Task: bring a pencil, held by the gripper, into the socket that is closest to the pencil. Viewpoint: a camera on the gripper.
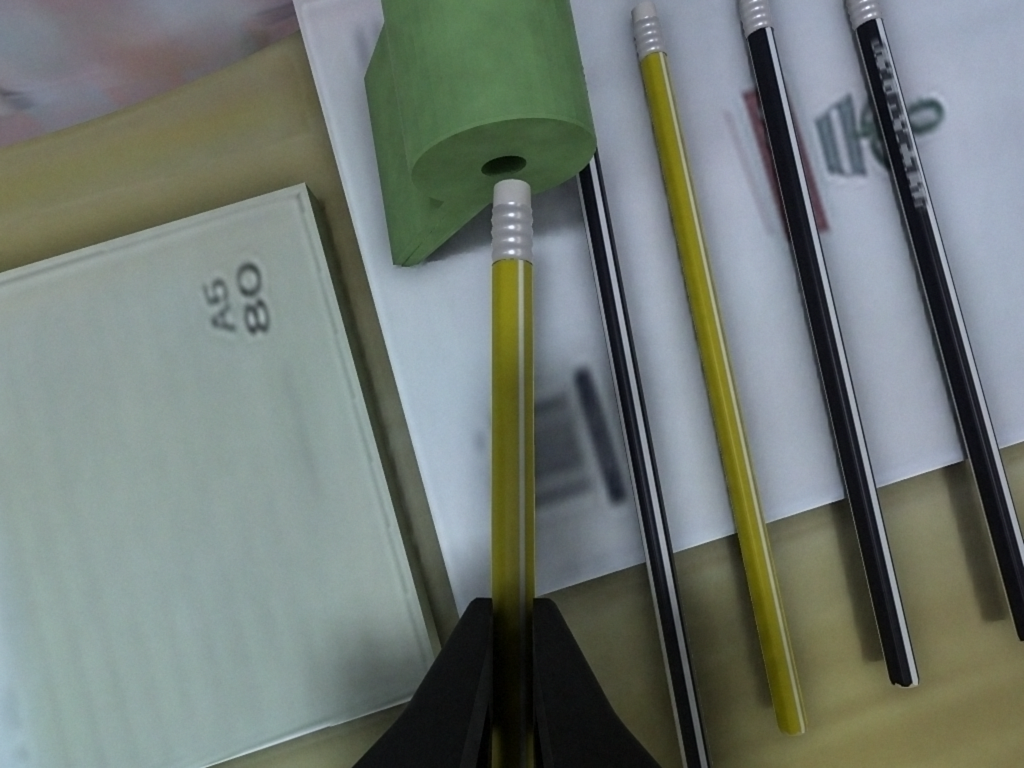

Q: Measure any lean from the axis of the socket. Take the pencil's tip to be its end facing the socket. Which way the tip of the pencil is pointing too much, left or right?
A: It points too much to the right.

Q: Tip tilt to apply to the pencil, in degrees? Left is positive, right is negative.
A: +9°

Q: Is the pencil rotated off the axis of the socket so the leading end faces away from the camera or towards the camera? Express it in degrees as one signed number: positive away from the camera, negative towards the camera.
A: 4

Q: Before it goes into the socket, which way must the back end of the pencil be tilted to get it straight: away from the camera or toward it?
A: The back end must be tilted 4° away from the camera.

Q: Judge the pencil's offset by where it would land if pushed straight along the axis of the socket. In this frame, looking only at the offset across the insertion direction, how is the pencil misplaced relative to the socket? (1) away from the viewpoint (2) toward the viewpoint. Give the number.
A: 2

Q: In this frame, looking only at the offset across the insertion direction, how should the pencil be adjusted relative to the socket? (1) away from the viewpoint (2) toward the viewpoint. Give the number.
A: 1
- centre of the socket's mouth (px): (503, 166)
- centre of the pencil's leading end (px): (512, 184)
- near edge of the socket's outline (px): (502, 156)
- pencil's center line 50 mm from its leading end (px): (512, 464)
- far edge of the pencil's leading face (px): (513, 193)
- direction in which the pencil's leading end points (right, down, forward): [0.00, -0.99, 0.17]
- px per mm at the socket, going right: 5.4
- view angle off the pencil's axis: 64 degrees
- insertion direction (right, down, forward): [-0.17, -0.98, 0.10]
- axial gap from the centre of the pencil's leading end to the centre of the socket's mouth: 5.5 mm
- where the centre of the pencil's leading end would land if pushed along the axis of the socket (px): (506, 155)
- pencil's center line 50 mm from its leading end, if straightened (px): (561, 460)
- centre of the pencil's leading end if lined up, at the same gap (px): (508, 194)
